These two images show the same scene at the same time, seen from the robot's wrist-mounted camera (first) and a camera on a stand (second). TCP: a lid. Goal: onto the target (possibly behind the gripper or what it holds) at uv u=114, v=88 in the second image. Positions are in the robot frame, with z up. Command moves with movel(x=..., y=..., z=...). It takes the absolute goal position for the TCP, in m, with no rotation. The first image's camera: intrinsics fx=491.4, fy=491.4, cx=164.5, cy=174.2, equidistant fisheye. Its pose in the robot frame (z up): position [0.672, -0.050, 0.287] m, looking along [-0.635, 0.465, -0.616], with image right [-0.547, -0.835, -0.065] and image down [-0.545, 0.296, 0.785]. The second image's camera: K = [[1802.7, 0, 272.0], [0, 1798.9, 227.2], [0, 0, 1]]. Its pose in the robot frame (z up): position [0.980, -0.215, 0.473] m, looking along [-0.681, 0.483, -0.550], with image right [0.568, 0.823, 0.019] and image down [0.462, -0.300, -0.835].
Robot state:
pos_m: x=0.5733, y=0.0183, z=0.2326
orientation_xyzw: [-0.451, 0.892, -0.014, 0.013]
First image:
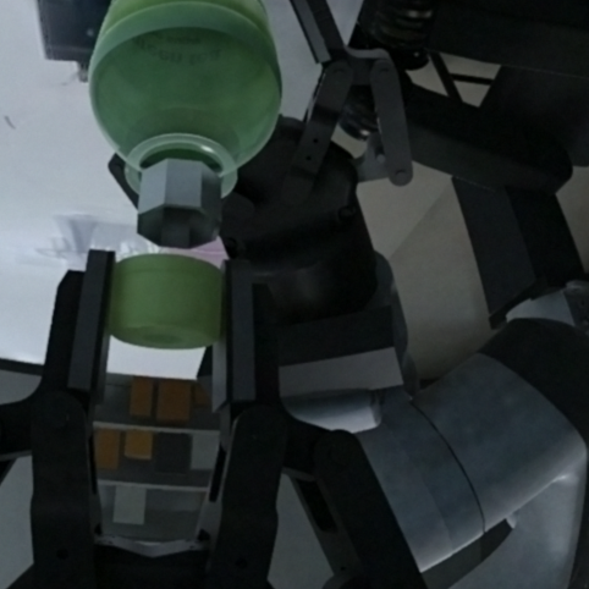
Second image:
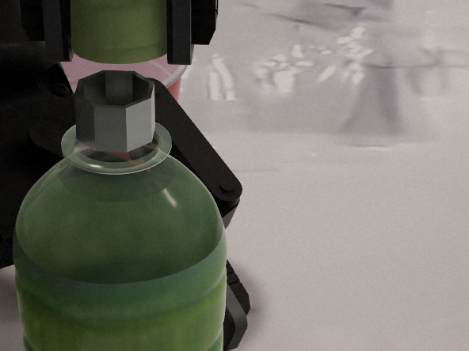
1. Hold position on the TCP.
movel(x=0.5733, y=0.0183, z=0.2326)
